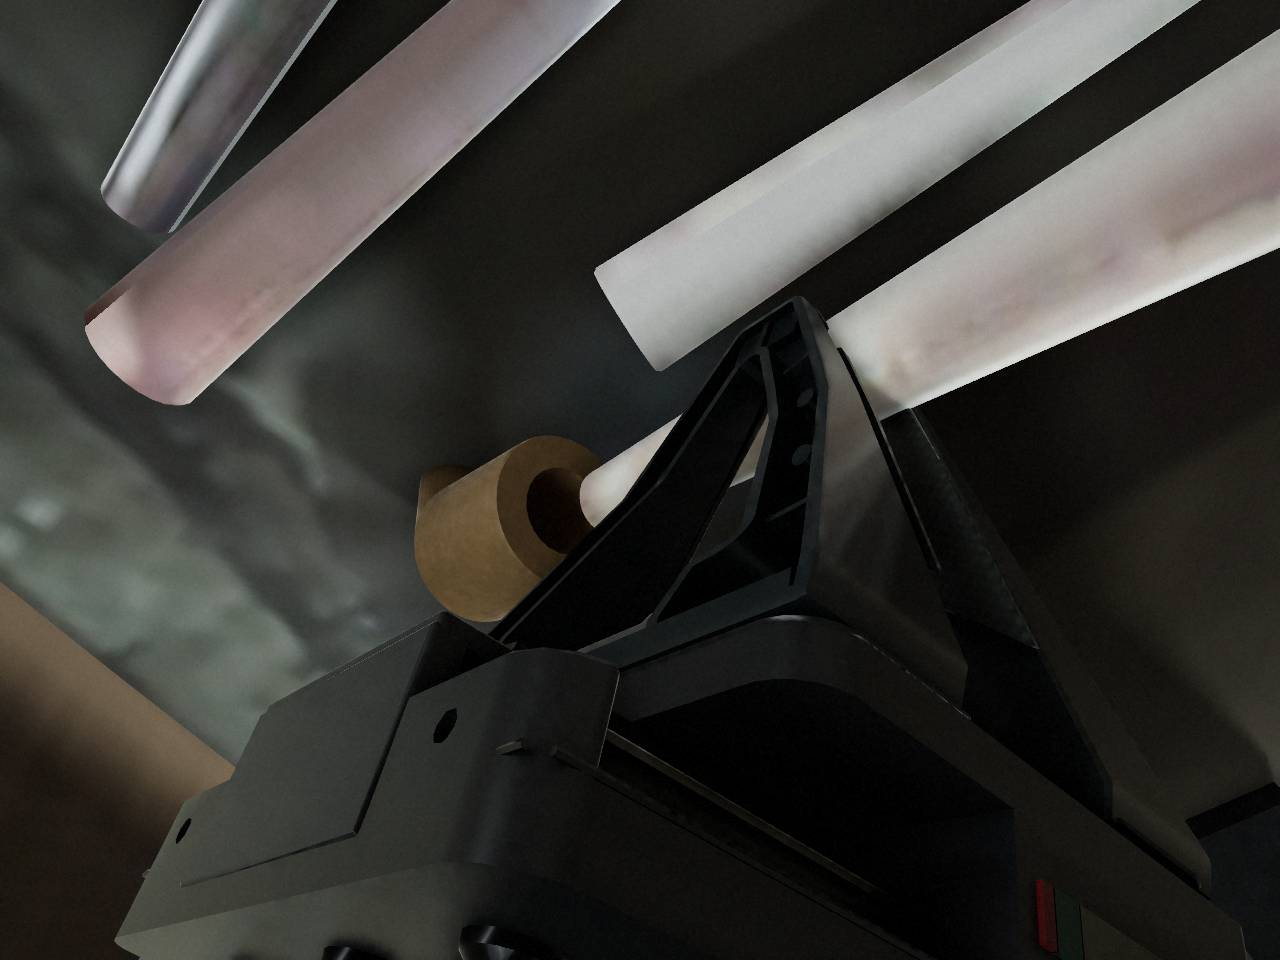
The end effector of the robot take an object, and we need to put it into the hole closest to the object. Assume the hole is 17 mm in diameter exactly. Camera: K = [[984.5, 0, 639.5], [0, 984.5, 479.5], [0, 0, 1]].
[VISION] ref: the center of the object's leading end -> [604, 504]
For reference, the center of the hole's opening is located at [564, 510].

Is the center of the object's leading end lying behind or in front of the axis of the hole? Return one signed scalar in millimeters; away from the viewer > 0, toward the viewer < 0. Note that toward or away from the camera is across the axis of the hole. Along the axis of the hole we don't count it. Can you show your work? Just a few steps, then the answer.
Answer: Leading end at [604, 504], hole at [564, 510]
Gap along the axis ≈ 2.5 mm
Pushed straight in, it lands at [597, 508]
Its miss has a component of 30.3 px away from the viewer
Scale that way ≈ 4.05 px/mm
Offset = 30.3 / 4.05 = 7.5 mm
=> 7.5
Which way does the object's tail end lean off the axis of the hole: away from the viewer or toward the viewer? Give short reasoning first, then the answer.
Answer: Leading end at [604, 504]
50 mm back along its center line: [801, 399]
If it were straight, that would be at [798, 416]
The difference has a component of 9.7 px away from the viewer
At about 3.87 px/mm, that's 9.7 / 3.87 = 2.5 mm
Its tail end leans asin(2.5 / 50) = 3° that way, so its leading end points toward the viewer
=> Away
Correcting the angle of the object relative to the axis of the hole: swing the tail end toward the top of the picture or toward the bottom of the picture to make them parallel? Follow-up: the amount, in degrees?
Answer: 3° down
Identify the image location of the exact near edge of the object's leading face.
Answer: [581, 515]
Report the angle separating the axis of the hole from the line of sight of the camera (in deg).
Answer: 39
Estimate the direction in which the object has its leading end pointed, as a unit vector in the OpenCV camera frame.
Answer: [-0.64, 0.35, 0.69]
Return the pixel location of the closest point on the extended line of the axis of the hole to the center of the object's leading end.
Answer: [572, 507]
